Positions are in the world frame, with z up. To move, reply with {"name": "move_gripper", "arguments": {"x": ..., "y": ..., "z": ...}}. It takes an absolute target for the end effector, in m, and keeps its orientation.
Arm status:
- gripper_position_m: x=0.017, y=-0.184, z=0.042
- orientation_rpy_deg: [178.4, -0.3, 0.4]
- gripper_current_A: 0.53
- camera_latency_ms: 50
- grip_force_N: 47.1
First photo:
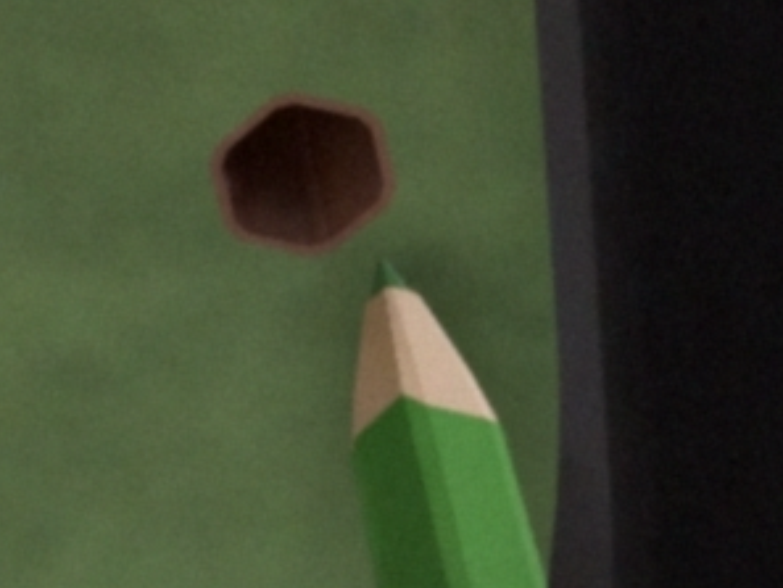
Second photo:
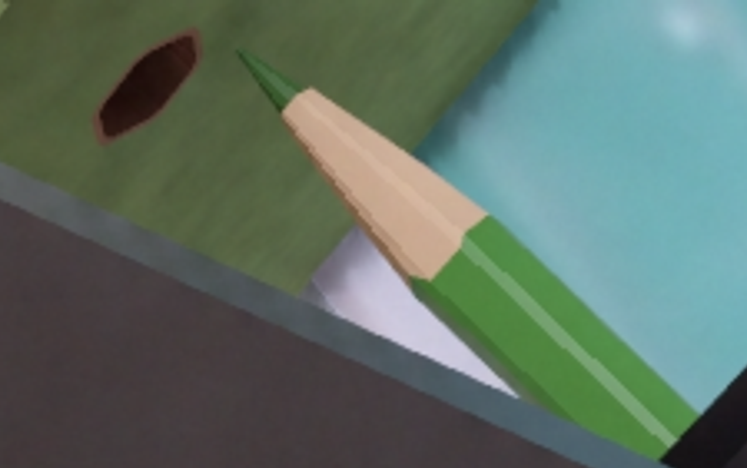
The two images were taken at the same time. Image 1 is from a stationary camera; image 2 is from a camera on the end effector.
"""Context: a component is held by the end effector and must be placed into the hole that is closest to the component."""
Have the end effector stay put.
{"name": "move_gripper", "arguments": {"x": 0.017, "y": -0.184, "z": 0.042}}
